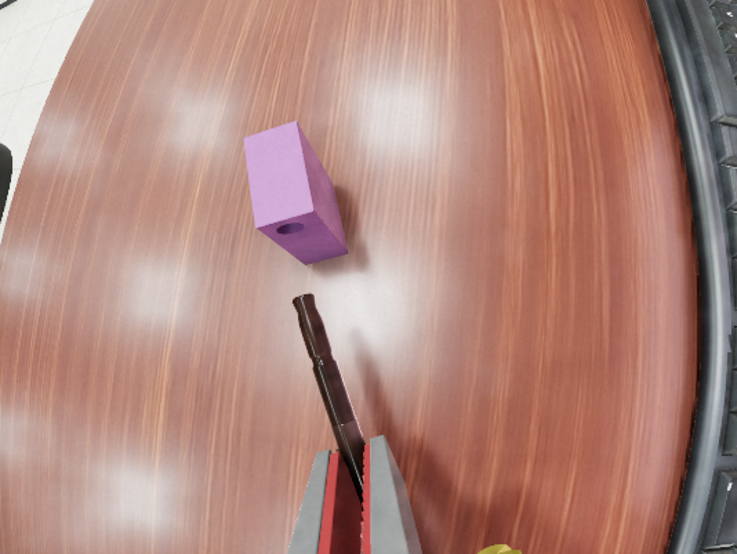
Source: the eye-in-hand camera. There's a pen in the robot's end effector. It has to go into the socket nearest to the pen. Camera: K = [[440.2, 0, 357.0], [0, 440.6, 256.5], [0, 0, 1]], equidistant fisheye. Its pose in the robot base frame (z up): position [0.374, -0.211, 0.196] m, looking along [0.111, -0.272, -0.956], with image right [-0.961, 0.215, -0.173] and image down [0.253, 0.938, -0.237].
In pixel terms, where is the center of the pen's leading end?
x=302, y=296

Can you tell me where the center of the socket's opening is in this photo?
x=290, y=228

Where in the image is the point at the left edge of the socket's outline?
x=276, y=231

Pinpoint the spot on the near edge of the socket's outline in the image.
x=289, y=223

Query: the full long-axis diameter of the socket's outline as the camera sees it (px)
28 px

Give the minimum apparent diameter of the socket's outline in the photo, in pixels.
10 px

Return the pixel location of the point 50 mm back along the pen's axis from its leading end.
x=349, y=438

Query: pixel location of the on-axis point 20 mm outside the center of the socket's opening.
x=300, y=283

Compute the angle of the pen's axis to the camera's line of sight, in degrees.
81.7 deg

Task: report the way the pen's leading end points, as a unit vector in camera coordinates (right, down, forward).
[-0.31, -0.93, 0.19]

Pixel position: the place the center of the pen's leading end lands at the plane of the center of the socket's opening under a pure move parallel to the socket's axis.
x=290, y=228

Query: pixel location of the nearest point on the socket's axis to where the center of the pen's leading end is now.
x=303, y=296

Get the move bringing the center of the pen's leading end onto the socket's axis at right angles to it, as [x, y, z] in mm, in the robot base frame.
[-0.1, 0.0, -0.2]

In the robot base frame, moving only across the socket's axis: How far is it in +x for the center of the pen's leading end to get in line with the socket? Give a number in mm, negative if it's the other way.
-0.1

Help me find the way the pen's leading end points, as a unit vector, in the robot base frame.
[0.09, -0.99, 0.09]

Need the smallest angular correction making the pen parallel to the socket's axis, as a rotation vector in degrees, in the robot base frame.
[5, 0, -5]

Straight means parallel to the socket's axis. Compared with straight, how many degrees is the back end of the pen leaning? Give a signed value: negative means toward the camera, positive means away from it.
+3.9°

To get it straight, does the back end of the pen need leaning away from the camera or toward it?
Toward the camera

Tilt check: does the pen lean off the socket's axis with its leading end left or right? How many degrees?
Left, 6.2 deg
